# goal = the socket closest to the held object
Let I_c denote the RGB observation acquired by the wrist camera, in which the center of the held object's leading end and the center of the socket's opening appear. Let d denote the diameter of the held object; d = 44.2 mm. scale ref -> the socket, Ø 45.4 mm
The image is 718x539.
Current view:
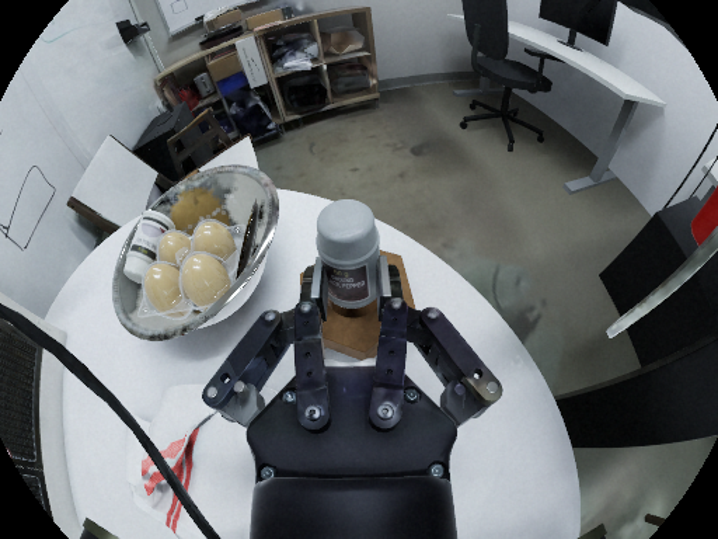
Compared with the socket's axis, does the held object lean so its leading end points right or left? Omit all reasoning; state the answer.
Left
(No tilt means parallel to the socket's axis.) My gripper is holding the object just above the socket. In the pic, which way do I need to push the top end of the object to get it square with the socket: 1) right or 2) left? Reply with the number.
2
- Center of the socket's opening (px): [354, 290]
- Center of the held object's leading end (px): [353, 281]
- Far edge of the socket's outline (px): [348, 267]
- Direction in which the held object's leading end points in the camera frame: [0.04, 0.54, 0.84]
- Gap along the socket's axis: 14.7 mm
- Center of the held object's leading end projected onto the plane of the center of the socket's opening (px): [355, 290]
